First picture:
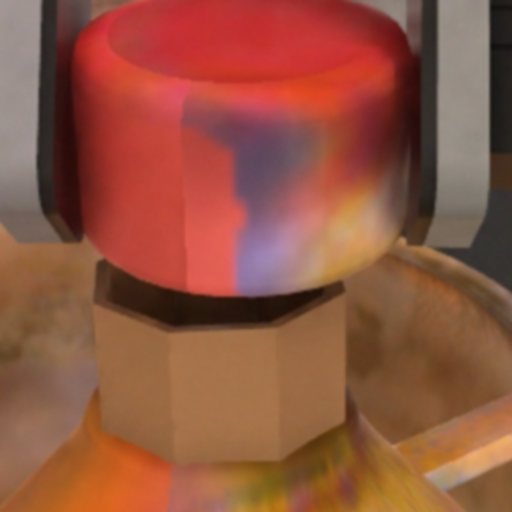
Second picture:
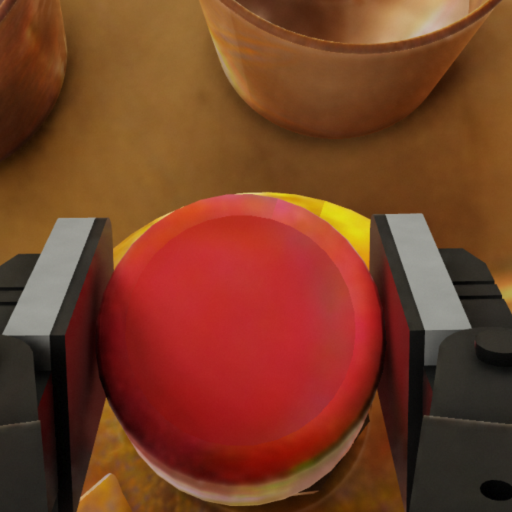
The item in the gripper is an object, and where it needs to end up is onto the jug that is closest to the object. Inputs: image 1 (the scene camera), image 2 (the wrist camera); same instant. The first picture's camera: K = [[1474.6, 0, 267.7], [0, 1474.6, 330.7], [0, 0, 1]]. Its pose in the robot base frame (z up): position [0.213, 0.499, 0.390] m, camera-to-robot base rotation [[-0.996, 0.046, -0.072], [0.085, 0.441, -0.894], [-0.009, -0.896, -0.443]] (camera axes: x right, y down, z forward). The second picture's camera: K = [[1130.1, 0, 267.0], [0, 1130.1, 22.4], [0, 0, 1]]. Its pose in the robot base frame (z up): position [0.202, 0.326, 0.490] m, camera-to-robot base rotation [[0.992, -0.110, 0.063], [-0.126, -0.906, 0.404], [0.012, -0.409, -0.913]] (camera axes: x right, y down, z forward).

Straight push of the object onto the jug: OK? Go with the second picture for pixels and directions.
No. Tilt the object's top 6° down in the image, pivoting on its lower end. Move the object 3.4 mm right and 2.2 mm down in the image. Then guide it straight on.
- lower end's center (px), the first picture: [244, 220]
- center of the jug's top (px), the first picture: [217, 275]
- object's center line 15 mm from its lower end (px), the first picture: [242, 94]
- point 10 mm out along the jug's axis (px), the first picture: [215, 193]
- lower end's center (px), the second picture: [243, 366]
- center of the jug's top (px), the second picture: [267, 389]
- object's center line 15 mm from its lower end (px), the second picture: [241, 339]
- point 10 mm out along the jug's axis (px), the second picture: [268, 381]
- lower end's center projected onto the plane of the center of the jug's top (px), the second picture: [243, 373]
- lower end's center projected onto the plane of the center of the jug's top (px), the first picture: [245, 283]
